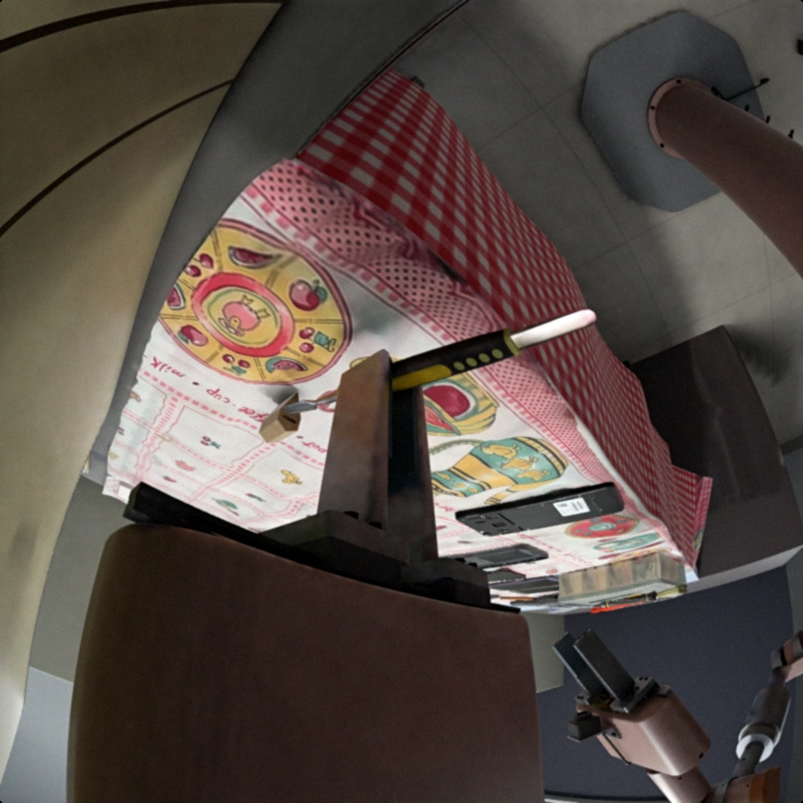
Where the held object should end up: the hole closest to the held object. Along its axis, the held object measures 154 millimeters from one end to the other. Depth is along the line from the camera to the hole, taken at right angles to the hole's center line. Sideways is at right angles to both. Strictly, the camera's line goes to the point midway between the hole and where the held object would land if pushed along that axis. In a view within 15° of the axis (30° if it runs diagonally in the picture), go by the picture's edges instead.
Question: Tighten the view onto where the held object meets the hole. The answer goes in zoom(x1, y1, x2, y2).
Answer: zoom(230, 370, 330, 470)
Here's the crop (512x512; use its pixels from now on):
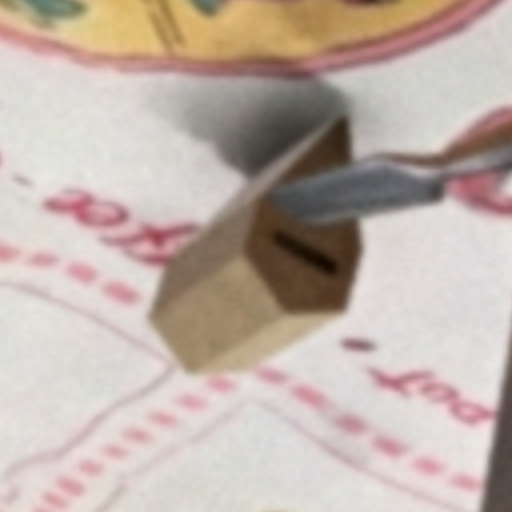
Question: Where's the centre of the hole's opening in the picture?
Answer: (304,252)
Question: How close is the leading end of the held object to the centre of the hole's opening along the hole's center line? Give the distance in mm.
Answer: 5.0 mm
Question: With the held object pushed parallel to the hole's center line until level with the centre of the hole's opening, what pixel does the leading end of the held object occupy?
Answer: (259,228)
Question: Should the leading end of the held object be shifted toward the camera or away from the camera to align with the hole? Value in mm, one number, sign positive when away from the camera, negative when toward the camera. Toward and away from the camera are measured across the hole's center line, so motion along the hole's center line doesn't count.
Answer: 3.2
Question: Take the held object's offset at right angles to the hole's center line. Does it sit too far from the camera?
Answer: No.
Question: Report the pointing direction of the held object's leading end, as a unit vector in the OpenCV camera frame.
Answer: [-0.76, 0.20, 0.62]
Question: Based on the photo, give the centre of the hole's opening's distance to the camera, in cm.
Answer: 21.2 cm
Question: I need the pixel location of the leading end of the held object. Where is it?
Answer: (283,211)
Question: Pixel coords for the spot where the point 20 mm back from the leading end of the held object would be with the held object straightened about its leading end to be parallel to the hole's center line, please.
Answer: (387,141)
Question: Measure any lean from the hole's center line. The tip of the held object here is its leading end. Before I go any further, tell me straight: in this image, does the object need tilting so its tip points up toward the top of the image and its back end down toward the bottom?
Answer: No
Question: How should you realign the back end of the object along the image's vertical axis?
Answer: Tilt it up
